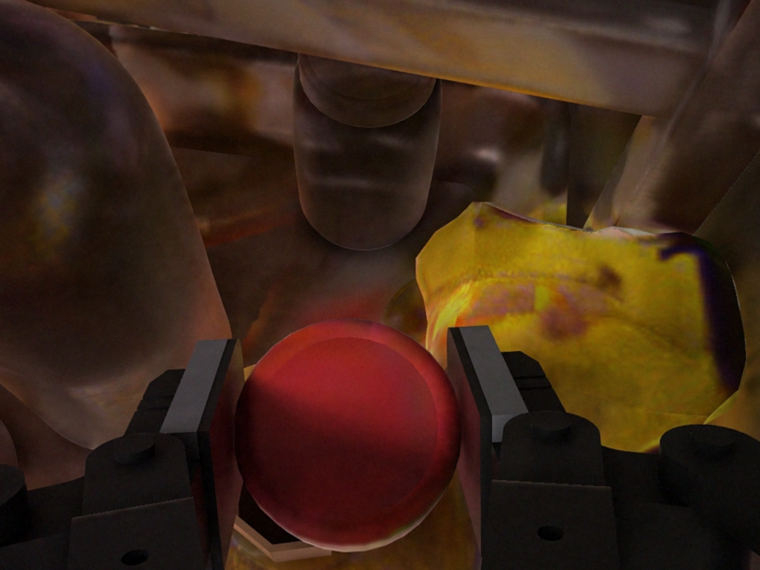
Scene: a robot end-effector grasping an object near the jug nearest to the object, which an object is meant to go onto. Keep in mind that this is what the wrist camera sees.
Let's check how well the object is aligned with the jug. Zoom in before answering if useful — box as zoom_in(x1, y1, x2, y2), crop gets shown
zoom_in(190, 140, 620, 570)
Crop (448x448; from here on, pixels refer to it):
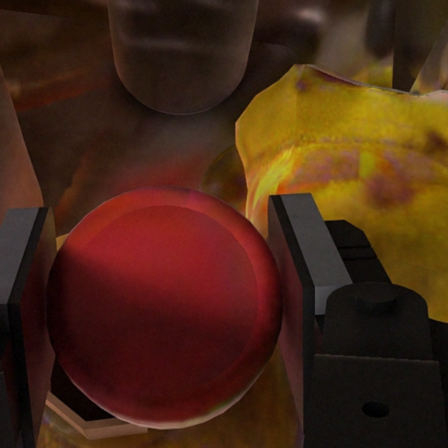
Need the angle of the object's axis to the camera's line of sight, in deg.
9°
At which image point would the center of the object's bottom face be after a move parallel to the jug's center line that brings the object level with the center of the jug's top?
(166, 347)
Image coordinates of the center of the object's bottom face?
(166, 319)
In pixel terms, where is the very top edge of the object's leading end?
(167, 216)
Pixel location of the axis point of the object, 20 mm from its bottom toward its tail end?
(165, 299)
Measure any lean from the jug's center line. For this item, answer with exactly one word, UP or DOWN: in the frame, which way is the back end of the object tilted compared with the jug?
DOWN
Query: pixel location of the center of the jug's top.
(108, 349)
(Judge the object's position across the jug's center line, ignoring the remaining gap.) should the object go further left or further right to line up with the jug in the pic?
further left
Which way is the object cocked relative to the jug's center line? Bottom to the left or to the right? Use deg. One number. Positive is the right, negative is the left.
1
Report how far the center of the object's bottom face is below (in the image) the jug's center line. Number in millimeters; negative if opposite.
-0.6
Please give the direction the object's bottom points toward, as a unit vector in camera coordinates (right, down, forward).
[-0.02, 0.32, 0.95]
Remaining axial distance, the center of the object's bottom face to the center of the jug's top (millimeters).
Unclear from nearly end-on: about 12 to 31 mm. A look from the side would settle it.
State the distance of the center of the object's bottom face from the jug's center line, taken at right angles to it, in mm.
11.0 mm
